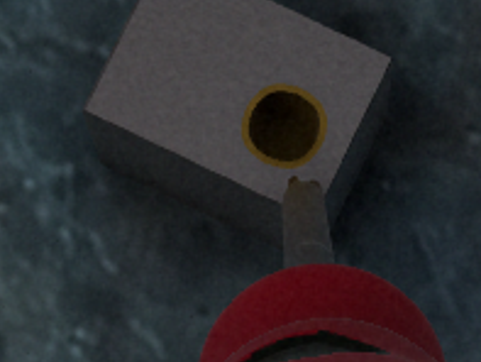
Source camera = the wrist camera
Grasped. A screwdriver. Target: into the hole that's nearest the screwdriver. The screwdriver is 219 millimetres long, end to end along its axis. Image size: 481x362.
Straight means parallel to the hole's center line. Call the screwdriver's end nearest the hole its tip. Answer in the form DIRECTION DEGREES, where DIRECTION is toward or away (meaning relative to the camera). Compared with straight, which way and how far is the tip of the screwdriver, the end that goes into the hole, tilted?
away 23
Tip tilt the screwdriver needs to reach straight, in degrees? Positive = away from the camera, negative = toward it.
-23°
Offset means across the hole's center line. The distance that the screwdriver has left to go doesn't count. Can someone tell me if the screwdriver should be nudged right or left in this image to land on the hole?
It should be nudged left.
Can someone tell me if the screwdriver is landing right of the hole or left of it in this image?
It's landing right of it.
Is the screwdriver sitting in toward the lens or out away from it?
in
